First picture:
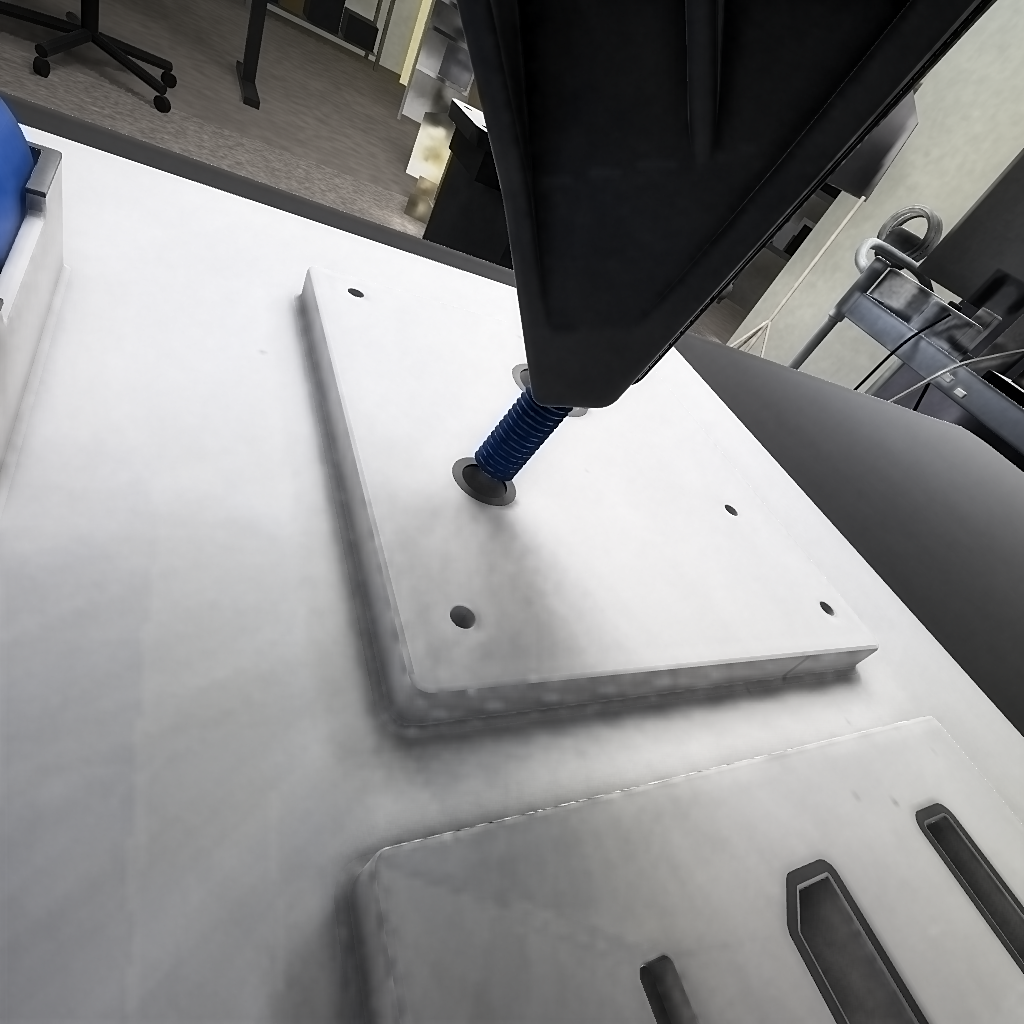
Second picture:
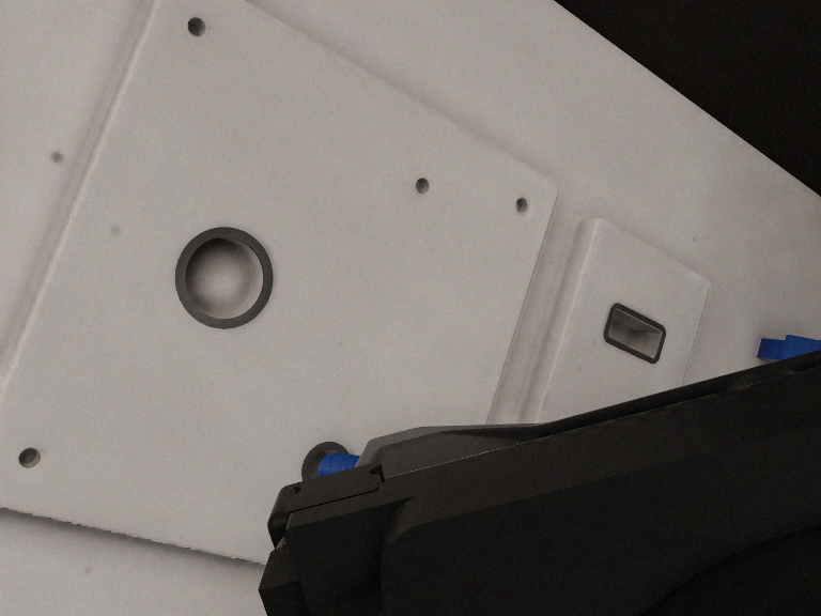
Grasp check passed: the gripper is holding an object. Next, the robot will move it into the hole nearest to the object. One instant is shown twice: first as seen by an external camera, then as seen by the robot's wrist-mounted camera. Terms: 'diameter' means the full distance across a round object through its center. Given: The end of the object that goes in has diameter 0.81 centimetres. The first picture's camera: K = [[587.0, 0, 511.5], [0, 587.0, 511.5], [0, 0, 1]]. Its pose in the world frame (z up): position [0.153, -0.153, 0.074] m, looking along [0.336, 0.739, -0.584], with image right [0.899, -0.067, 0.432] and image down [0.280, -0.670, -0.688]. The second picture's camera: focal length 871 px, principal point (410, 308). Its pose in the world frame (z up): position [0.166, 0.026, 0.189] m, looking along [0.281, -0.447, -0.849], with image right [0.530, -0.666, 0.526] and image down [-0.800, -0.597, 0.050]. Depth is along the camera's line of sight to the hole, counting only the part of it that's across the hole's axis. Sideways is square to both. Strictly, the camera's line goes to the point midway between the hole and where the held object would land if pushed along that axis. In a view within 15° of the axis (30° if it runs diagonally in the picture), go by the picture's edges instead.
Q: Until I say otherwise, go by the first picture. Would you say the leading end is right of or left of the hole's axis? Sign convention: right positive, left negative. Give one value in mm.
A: 0
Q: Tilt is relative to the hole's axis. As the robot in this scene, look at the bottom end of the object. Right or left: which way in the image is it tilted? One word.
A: left
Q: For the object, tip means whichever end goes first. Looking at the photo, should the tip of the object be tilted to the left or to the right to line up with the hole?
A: To the right.
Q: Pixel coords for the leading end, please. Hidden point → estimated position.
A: (493, 466)
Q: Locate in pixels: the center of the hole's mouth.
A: (484, 480)
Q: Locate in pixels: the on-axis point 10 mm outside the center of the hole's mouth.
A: (508, 438)
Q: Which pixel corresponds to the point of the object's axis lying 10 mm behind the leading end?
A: (526, 426)
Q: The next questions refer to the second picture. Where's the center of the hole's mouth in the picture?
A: (327, 469)
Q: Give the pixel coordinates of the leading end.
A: (333, 470)
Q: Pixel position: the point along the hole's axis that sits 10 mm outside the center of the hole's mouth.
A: (347, 478)
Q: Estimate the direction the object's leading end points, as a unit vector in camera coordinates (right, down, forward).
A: [-0.62, 0.06, 0.79]
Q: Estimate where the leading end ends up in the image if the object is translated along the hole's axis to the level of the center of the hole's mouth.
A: (326, 467)
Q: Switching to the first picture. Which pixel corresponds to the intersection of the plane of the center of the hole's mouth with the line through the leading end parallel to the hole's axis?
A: (485, 479)
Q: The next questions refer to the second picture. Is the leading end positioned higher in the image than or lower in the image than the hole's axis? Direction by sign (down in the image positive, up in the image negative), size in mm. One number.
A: 0
